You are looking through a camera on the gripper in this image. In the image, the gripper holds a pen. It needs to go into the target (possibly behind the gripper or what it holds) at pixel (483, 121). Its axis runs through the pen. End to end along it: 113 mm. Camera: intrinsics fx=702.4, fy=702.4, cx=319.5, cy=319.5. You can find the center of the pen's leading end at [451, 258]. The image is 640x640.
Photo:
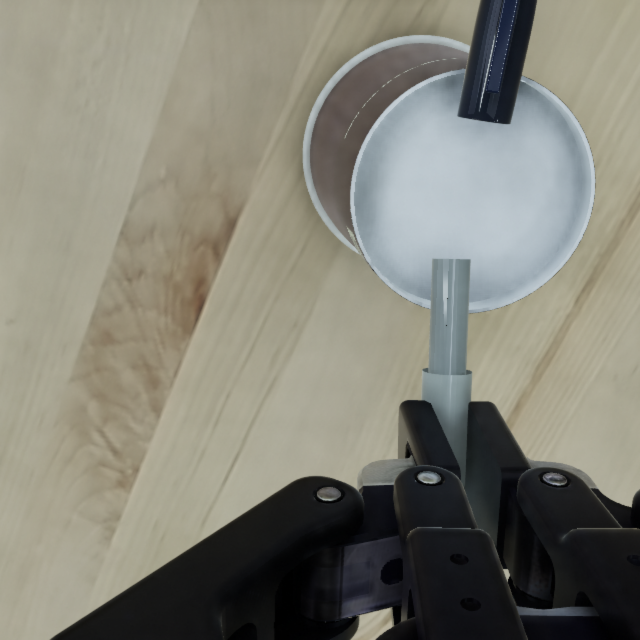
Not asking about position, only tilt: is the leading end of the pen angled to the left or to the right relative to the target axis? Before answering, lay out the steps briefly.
Leading end at [451, 258]
30 mm back along its center line: [446, 384]
If it were straight, that would be at [427, 375]
The difference has a component of 20.7 px to the right
At about 4.17 px/mm, that's 20.7 / 4.17 = 5.0 mm
Its tail end leans asin(5.0 / 30) = 10° that way, so its leading end points to the left
Answer: Left
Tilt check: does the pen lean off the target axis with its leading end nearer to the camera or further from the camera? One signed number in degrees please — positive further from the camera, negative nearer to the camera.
11
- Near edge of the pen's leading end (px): [450, 258]
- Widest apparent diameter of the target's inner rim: 46 px
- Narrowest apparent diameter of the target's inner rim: 1 px
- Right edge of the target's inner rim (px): [506, 124]
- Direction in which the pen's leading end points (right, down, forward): [0.02, -1.00, -0.09]
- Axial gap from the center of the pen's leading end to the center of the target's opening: 31.6 mm
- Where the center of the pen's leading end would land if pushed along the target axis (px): [480, 120]
